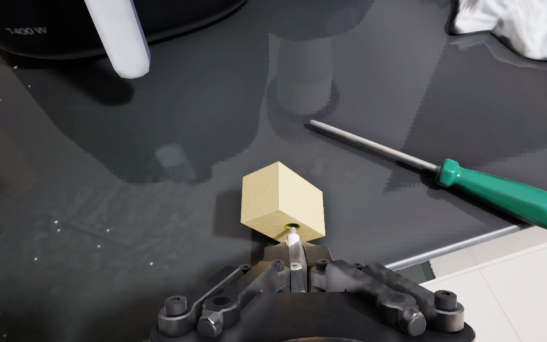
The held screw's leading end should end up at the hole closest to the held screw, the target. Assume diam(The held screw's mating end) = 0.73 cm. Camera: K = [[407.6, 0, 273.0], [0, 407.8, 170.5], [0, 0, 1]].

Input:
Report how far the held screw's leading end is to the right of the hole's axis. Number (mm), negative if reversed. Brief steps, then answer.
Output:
Leading end at [292, 228], hole at [292, 226]
Gap along the axis ≈ 0.6 mm
Pushed straight in, it lands at [292, 226]
Its miss has a component of 0.1 px to the left
Scale that way ≈ 1.74 px/mm
Offset = 0.1 / 1.74 = 0.1 mm
So: -0.1

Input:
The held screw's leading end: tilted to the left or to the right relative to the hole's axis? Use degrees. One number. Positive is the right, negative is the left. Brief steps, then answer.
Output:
Leading end at [292, 228]
20 mm back along its center line: [293, 260]
If it were straight, that would be at [293, 261]
The difference has a component of 0.6 px to the right
At about 1.82 px/mm, that's 0.6 / 1.82 = 0.3 mm
Its back end leans asin(0.3 / 20) = 1° that way, so its leading end points to the left
So: -1

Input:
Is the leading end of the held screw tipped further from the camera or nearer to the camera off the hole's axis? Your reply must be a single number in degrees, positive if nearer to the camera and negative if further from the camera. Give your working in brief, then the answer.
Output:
Leading end at [292, 228]
20 mm back along its center line: [293, 260]
If it were straight, that would be at [293, 261]
The difference has a component of 0.7 px nearer to the camera
At about 0.64 px/mm, that's 0.7 / 0.64 = 1.1 mm
Its back end leans asin(1.1 / 20) = 3° that way, so its leading end points further from the camera
So: -3

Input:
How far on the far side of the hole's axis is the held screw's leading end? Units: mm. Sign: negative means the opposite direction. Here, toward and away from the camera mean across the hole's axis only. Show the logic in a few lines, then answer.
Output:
Leading end at [292, 228], hole at [292, 226]
Gap along the axis ≈ 0.6 mm
Pushed straight in, it lands at [292, 226]
Its miss has a component of 0.5 px further from the camera
Scale that way ≈ 0.73 px/mm
Offset = 0.5 / 0.73 = 0.7 mm
So: 0.7

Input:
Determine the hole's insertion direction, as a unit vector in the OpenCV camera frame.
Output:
[0.00, -0.84, 0.54]

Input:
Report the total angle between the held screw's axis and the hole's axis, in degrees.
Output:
3
